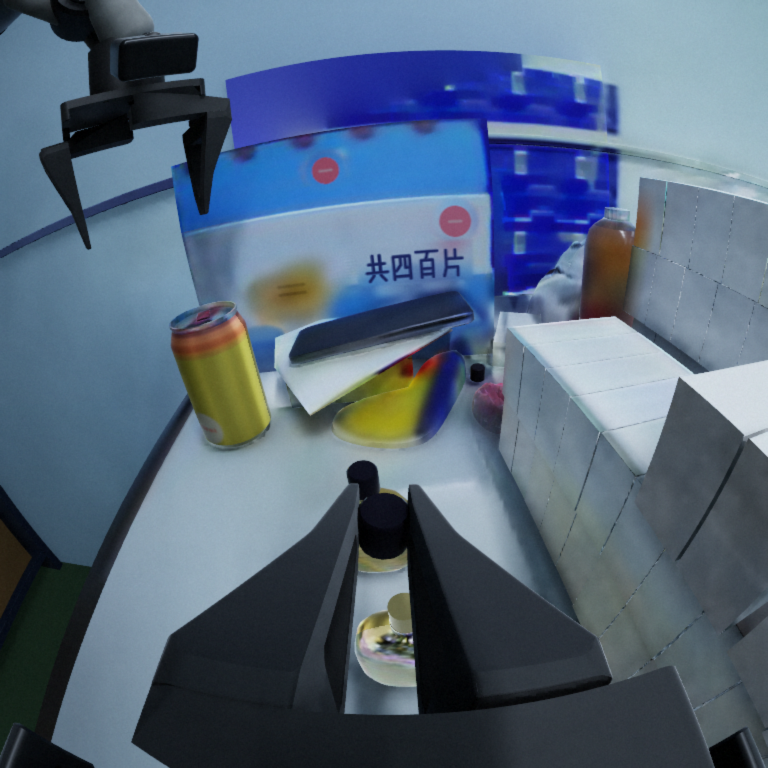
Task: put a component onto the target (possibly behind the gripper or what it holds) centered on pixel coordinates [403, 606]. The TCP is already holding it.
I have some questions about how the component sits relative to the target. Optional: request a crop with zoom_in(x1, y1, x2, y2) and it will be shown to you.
zoom_in(300, 510, 450, 660)
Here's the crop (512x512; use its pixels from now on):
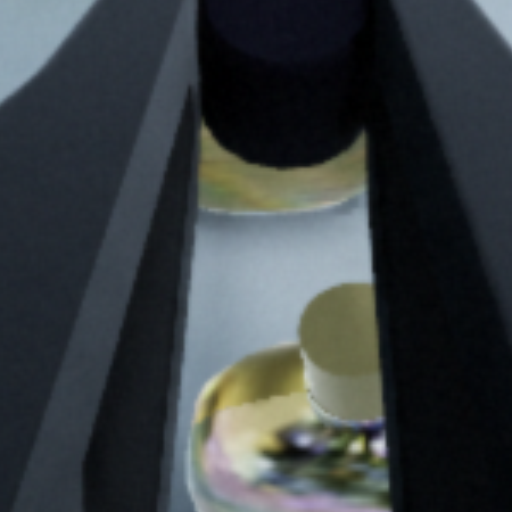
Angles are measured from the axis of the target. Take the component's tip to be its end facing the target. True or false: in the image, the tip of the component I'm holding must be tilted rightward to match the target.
True
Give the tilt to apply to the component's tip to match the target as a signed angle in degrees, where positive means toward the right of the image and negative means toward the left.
+6°
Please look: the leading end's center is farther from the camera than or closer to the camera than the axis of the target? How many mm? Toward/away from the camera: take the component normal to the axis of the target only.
farther, 6.2 mm
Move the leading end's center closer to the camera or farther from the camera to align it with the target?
closer
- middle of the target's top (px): [353, 328]
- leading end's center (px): [285, 102]
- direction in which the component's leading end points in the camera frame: [-0.01, 0.86, 0.51]
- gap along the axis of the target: 33.2 mm
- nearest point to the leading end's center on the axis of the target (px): [328, 154]
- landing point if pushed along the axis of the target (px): [317, 283]
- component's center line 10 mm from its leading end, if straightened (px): [273, 31]
